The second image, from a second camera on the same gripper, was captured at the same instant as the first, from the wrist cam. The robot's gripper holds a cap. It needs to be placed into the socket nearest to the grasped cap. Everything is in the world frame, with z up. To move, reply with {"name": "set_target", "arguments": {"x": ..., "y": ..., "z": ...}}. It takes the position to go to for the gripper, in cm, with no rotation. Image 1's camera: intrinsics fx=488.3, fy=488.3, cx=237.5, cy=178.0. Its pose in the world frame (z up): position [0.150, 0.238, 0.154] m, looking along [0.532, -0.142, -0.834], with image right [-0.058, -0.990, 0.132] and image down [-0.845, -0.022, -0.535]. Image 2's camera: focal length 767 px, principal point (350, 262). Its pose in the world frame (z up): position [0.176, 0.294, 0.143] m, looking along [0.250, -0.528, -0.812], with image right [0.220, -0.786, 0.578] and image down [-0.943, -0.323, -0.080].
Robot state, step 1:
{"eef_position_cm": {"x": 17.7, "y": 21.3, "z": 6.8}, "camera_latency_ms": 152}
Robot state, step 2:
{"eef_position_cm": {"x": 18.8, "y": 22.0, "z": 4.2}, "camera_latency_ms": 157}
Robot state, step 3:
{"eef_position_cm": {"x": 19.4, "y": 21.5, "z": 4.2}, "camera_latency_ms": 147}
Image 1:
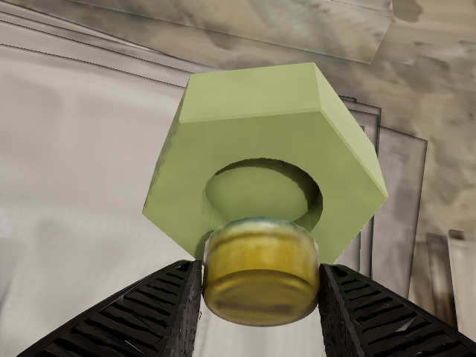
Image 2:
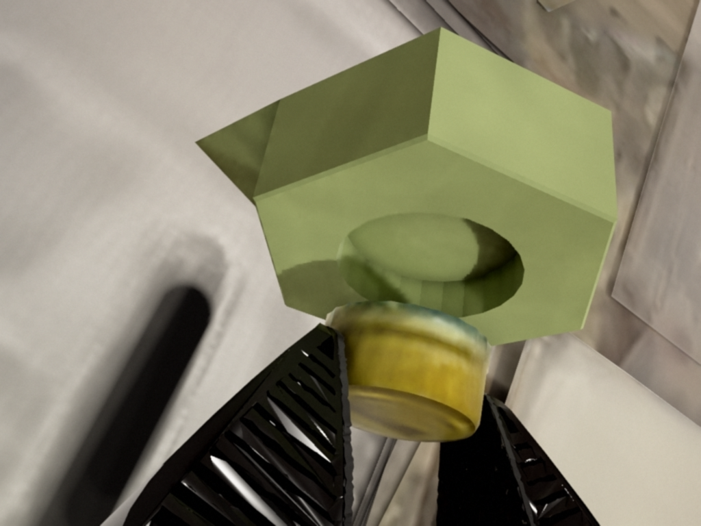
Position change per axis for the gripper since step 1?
{"x": 1.7, "y": 0.2, "z": -2.6}
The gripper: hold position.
{"name": "set_target", "arguments": {"x": 19.4, "y": 21.5, "z": 4.2}}
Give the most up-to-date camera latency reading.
147 ms
